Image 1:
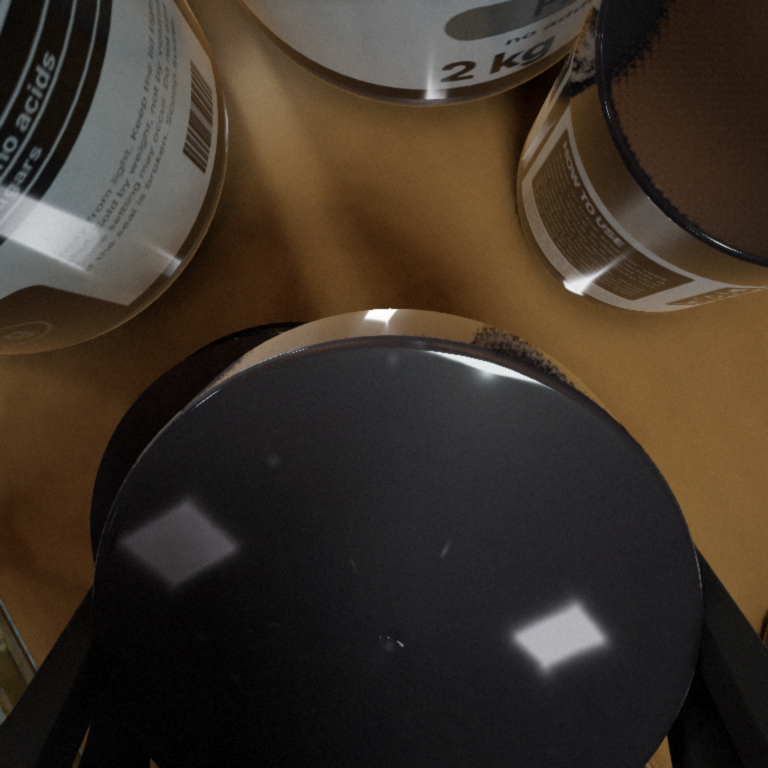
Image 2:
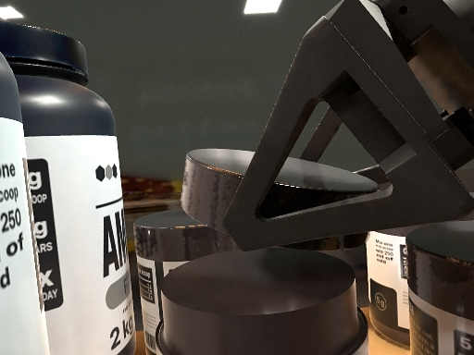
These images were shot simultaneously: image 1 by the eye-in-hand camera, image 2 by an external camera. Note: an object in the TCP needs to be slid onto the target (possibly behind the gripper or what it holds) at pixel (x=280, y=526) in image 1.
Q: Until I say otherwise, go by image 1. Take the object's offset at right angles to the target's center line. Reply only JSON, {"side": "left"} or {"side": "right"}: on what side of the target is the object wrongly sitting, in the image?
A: {"side": "right"}

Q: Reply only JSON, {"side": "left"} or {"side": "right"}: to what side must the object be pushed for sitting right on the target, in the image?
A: {"side": "left"}

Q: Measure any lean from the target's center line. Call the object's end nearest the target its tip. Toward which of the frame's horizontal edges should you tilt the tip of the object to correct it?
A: Toward the bottom edge

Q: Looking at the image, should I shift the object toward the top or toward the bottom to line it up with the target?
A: Shift it toward the top of the image.
